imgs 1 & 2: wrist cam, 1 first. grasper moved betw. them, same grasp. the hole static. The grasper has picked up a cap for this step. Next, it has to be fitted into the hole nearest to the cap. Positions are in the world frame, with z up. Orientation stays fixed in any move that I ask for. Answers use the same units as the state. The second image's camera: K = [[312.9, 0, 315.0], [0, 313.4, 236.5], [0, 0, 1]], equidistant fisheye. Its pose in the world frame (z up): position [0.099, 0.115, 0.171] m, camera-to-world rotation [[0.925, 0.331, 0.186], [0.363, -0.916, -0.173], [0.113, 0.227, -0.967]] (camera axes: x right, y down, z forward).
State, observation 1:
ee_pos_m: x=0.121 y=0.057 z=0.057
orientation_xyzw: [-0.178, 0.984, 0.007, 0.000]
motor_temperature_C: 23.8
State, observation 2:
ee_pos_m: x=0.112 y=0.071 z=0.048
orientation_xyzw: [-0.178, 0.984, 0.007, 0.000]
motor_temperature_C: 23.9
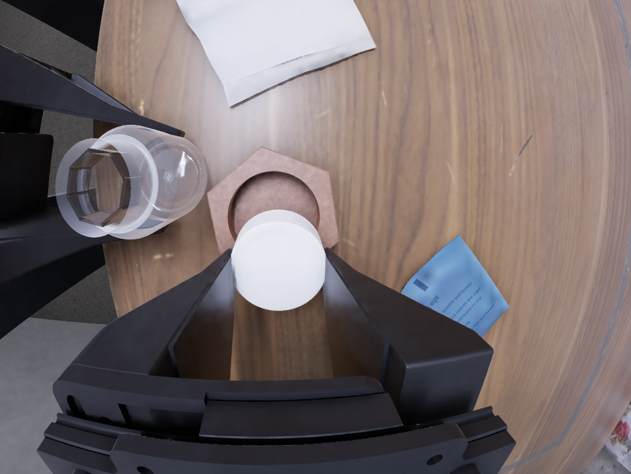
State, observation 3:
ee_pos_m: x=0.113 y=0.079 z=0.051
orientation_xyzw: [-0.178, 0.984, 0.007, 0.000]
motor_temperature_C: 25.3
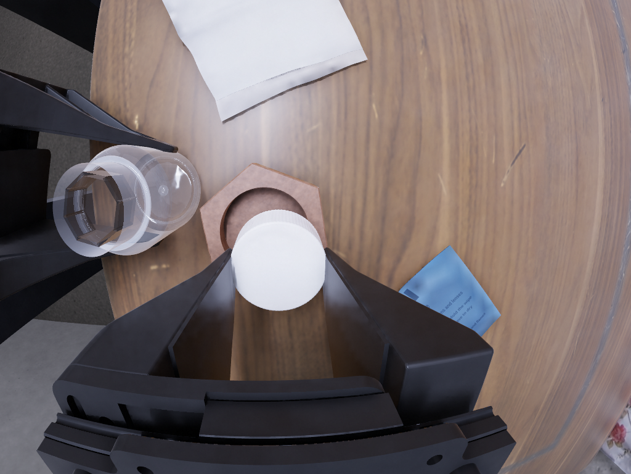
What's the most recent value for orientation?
[-0.178, 0.984, 0.007, 0.000]

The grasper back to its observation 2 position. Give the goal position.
x=0.112 y=0.071 z=0.048

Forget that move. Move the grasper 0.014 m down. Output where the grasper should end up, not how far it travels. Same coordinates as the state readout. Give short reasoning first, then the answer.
Now at x=0.113 y=0.079 z=0.051
Move by x=0.000 y=0.000 z=-0.014
x: 0.113 + 0.000 = 0.113
y: 0.079 + 0.000 = 0.079
z: 0.051 - 0.014 = 0.037
Answer: x=0.113 y=0.079 z=0.037
